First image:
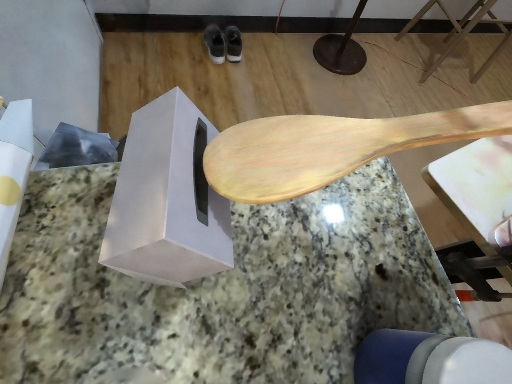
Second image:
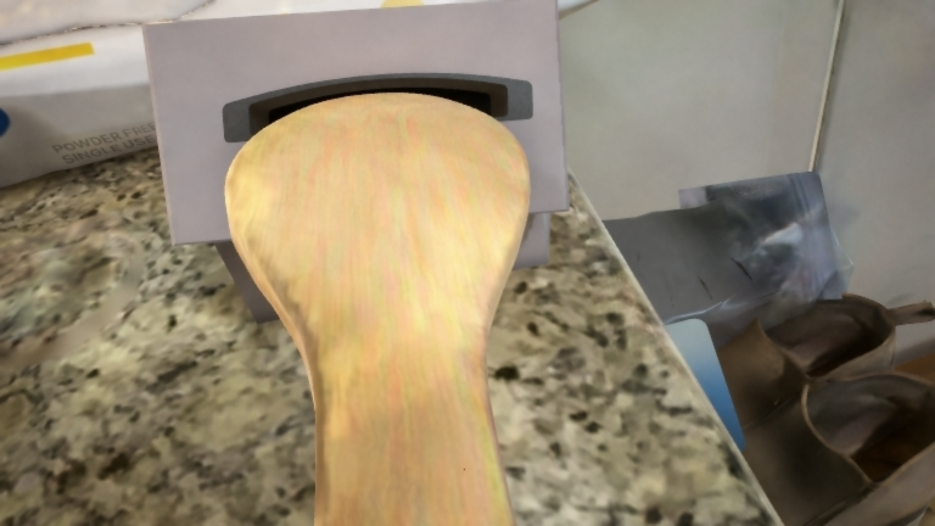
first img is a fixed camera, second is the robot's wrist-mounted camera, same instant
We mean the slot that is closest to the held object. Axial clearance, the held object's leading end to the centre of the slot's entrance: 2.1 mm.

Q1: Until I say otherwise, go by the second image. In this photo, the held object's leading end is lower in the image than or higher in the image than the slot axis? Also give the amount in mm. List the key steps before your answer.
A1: Leading end at [371, 101], slot at [379, 102]
Gap along the axis ≈ 2.1 mm
Pushed straight in, it lands at [371, 101]
Its miss has a component of 0.9 px toward the top of the picture
Scale that way ≈ 4.08 px/mm
Offset = 0.9 / 4.08 = 0.2 mm
=> higher, 0.2 mm
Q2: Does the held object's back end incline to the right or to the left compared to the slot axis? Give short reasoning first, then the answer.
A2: Leading end at [371, 101]
50 mm back along its center line: [378, 191]
If it were straight, that would be at [367, 86]
The difference has a component of 9.0 px to the right
At about 5.33 px/mm, that's 9.0 / 5.33 = 1.7 mm
Its back end leans asin(1.7 / 50) = 2° that way, so its leading end points to the left
=> right
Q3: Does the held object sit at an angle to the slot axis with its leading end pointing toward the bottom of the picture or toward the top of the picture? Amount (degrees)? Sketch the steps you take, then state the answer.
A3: Leading end at [371, 101]
50 mm back along its center line: [378, 191]
If it were straight, that would be at [367, 86]
The difference has a component of 105.1 px toward the bottom of the picture
At about 5.36 px/mm, that's 105.1 / 5.36 = 19.6 mm
Its back end leans asin(19.6 / 50) = 23° that way, so its leading end points toward the top of the picture
=> up, 23°
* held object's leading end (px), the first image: [203, 164]
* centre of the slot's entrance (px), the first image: [200, 163]
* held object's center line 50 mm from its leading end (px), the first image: [288, 152]
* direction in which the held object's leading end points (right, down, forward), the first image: [-0.99, 0.14, 0.00]
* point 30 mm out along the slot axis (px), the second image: [378, 95]
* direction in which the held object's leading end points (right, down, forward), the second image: [-0.13, -0.52, 0.84]
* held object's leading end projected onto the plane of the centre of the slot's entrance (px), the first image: [200, 165]
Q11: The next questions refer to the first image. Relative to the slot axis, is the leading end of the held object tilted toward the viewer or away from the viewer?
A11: toward
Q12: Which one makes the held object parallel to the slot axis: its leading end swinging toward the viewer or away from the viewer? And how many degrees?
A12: away, 16°
